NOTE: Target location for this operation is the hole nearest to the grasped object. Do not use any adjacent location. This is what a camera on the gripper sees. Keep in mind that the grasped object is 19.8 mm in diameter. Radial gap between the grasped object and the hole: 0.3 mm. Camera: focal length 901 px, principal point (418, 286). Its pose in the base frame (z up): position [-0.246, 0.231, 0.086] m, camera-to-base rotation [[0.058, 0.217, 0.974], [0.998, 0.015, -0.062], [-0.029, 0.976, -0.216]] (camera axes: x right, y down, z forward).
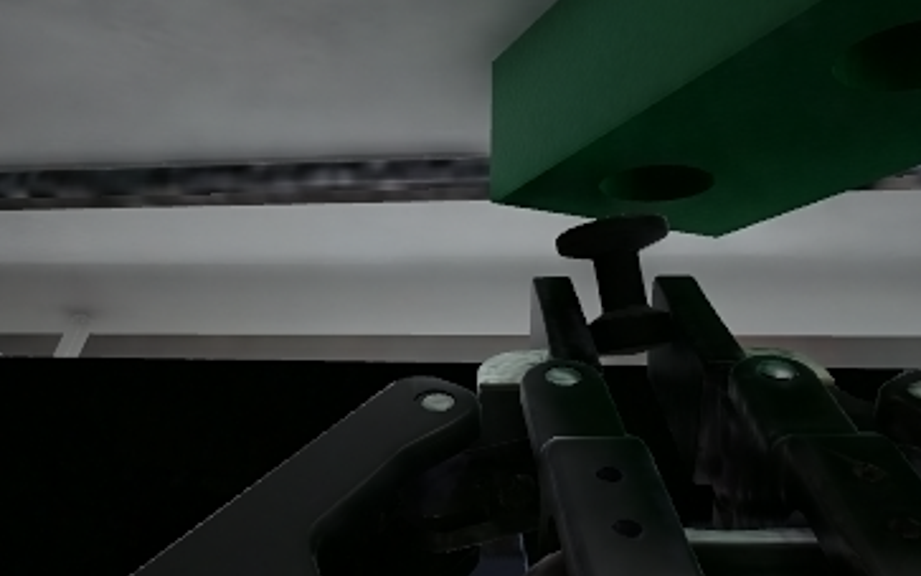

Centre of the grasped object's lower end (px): (610, 227)
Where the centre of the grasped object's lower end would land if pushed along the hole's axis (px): (609, 178)
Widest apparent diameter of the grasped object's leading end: 114 px
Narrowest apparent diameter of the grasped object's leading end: 22 px
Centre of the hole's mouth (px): (656, 184)
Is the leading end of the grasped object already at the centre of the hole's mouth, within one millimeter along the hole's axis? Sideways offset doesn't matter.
No
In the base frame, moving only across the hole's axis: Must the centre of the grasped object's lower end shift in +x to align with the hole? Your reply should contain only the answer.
Yes
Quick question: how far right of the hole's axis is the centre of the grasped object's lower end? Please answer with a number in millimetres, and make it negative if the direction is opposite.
-8.4
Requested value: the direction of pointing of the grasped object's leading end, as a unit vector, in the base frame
[-0.05, -0.17, -0.98]
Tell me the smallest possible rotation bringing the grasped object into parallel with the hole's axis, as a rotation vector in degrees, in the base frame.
[10, -3, 0]
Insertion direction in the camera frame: [0.03, -0.98, 0.22]
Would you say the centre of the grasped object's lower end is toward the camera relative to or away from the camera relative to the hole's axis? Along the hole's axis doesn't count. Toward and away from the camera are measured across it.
Toward
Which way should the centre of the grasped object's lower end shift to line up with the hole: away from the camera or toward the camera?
Away
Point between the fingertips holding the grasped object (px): (610, 323)
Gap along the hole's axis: 9.3 mm
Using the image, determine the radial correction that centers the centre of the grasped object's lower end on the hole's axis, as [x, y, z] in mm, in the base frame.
[3.2, 9.1, 0.0]
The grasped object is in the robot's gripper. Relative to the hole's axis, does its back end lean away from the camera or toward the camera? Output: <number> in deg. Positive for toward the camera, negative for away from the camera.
-5
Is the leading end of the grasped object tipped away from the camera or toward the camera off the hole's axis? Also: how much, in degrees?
Toward, 5°
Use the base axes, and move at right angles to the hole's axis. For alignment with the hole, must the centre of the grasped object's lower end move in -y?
No
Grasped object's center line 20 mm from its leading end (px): (630, 338)
